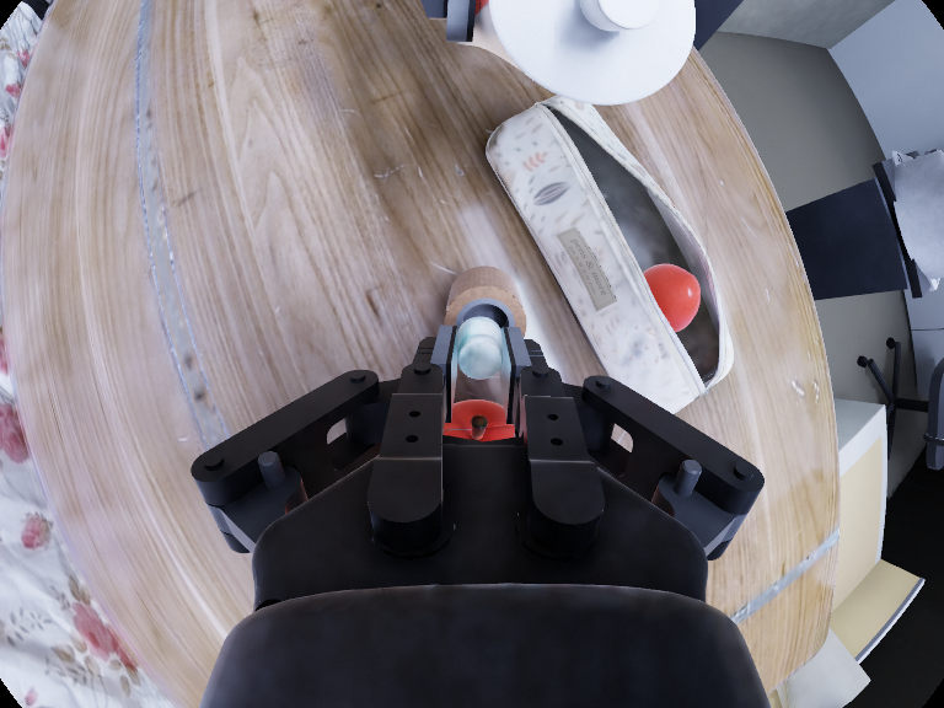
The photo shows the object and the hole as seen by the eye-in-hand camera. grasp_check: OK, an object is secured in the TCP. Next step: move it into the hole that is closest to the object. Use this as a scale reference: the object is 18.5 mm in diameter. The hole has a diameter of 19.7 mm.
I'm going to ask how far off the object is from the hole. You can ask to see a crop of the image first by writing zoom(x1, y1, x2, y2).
zoom(420, 250, 550, 380)
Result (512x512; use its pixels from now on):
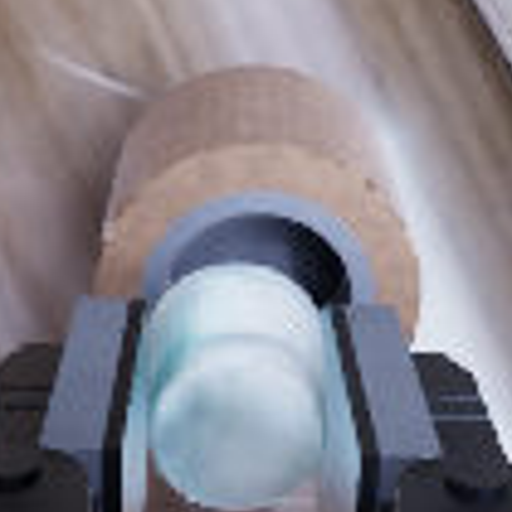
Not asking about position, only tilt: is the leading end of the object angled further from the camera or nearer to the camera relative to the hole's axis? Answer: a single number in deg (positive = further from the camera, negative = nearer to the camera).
0
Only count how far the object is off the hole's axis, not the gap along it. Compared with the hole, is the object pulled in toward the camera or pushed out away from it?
Pushed out
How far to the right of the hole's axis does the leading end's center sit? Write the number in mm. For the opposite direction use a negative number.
-2.4
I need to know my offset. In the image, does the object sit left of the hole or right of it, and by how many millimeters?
Left of it, 2.4 mm
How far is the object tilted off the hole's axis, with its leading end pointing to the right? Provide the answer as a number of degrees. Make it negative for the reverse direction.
0
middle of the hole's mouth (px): (257, 301)
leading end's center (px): (235, 346)
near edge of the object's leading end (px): (234, 263)
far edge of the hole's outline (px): (259, 385)
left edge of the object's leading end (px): (145, 348)
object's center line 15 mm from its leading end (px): (236, 413)
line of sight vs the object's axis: 25 degrees
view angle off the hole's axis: 23 degrees
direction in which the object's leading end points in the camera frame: [0.01, -0.46, 0.89]
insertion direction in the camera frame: [0.02, -0.46, 0.89]
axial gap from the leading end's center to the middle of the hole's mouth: 4.5 mm
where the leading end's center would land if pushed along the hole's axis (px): (235, 328)
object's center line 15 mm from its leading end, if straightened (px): (235, 413)
